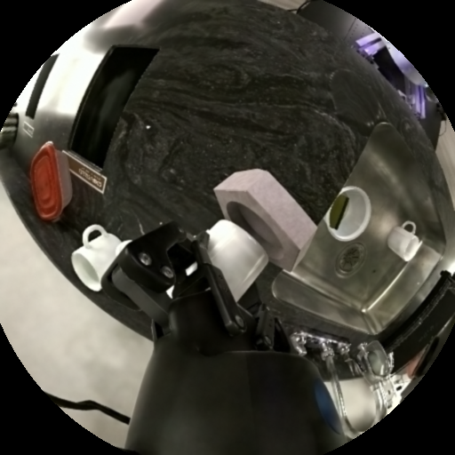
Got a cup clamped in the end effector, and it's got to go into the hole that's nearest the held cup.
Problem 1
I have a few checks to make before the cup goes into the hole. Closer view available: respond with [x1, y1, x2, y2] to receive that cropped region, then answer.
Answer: [200, 180, 310, 290]
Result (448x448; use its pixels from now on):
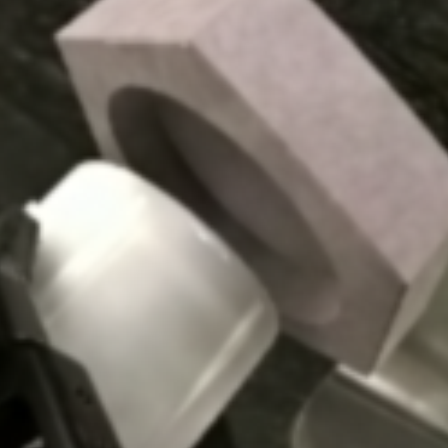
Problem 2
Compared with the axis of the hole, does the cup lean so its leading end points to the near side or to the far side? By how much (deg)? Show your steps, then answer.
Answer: If it were straight, the cup would be seen about 76° from end-on
It's seen about 75° from end-on
Its tail end leans 76 - 75 = 1° to the near side, so its leading end points to the far side
Answer: Far side, 1°
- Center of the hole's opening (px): (216, 211)
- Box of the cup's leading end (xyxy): [83, 158, 281, 333]
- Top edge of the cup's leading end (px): (82, 166)
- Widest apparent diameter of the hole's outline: 316 px
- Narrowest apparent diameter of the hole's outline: 104 px
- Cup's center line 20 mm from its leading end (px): (127, 309)
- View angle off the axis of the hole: 71°
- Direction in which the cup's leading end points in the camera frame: [0.66, -0.71, 0.26]
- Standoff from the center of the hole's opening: 5.6 mm
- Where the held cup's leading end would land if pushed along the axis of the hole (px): (193, 235)
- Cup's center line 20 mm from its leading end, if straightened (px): (122, 304)
